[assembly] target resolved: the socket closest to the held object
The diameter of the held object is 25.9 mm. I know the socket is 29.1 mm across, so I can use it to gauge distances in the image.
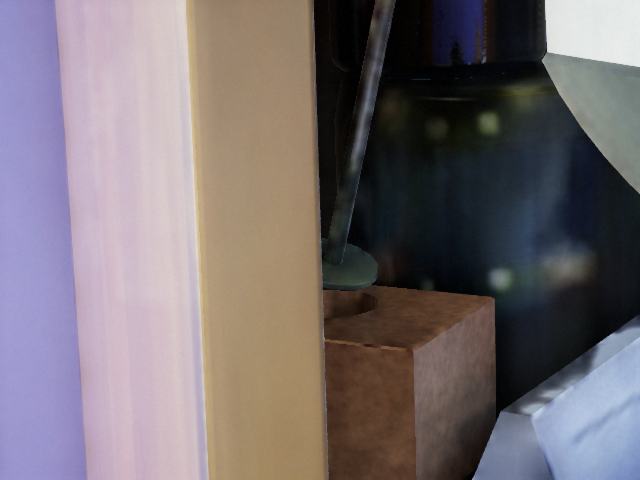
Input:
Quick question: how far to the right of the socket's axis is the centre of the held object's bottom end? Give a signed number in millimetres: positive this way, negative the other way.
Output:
+1.7
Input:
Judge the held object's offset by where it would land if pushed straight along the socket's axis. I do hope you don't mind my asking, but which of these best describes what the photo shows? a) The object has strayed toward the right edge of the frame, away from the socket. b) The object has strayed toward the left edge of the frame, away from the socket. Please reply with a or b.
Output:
a
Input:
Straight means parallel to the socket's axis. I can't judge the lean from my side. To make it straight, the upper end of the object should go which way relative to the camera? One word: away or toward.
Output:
away
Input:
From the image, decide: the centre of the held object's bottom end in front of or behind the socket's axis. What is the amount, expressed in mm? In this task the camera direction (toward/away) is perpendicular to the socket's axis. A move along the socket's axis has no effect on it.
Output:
1.3 mm behind
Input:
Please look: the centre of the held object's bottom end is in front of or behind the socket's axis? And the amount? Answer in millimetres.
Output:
1.3 mm behind
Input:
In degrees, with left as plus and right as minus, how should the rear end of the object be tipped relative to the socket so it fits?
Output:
+12.0°
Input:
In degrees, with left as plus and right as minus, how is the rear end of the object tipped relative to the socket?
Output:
-12.0°
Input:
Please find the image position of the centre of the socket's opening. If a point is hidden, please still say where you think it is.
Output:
[327, 303]
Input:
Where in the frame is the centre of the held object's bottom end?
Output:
[331, 267]
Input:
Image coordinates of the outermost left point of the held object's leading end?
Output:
[285, 260]
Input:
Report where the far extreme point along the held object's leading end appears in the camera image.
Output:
[333, 245]
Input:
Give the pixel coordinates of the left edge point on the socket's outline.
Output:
[274, 305]
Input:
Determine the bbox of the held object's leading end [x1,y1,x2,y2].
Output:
[285, 243, 377, 291]
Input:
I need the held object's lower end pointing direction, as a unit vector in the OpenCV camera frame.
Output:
[-0.17, 0.87, 0.47]
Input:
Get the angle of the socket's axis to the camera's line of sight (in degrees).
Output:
74.4
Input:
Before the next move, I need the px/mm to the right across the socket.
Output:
3.6
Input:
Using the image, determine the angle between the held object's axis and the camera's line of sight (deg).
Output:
61.4
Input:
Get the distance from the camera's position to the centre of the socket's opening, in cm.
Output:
52.0 cm
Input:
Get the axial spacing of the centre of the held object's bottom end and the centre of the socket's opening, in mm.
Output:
10.1
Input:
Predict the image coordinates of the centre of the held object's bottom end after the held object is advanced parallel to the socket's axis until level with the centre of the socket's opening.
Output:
[333, 302]
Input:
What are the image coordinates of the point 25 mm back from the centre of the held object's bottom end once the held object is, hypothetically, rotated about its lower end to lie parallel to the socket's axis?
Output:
[328, 178]
